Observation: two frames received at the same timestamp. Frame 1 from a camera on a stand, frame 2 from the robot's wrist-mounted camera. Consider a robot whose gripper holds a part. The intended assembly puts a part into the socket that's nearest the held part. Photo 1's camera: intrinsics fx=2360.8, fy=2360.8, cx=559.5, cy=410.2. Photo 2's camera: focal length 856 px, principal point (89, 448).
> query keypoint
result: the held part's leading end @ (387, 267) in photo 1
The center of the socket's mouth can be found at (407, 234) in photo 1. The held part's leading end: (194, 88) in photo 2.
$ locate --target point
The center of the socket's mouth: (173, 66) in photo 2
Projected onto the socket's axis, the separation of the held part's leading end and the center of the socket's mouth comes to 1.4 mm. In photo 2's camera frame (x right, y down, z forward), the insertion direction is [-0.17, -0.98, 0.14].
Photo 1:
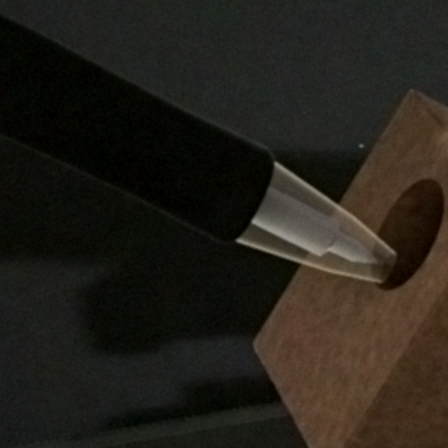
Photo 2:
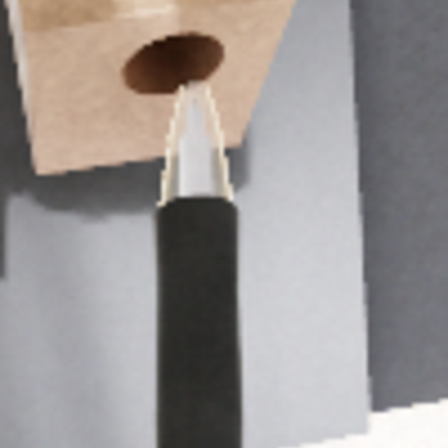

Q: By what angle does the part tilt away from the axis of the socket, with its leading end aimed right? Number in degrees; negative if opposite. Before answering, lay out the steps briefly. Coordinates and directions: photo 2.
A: Leading end at (194, 88)
30 mm back along its center line: (198, 306)
If it were straight, that would be at (237, 302)
The difference has a component of 39.3 px left
At about 7.87 px/mm, that's 39.3 / 7.87 = 5.0 mm
Its back end leans asin(5.0 / 30) = 10° that way, so its leading end points right
Answer: 10
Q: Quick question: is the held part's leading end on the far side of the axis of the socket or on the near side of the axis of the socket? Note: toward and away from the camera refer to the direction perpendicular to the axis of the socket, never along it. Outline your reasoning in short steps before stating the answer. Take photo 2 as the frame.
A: Photo 2: leading end at (194, 88), socket at (173, 66)
Photo 1: leading end at (387, 267), socket at (407, 234)
Let g be the gap along the axis, d the offset away from photo 2's camera, and s the offset to the right in photo 2
s ≈ 2.1 mm
In photo 2 it looks 3.4 mm out along the axis: 0.86 g + 0.51 d - 0.01 s = 3.4
In photo 1 it looks 4.2 mm across the axis (down is positive): 1.0 d = 4.2
Solving: g = 1.5 mm, d = 4.2 mm
Answer: Far side
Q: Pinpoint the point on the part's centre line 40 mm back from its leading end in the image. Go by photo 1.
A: (53, 100)
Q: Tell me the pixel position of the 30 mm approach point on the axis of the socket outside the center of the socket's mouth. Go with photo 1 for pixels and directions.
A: (174, 119)
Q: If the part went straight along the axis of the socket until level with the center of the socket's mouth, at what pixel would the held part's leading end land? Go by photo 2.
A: (192, 78)
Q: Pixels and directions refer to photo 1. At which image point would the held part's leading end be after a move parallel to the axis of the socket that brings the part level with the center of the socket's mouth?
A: (398, 272)
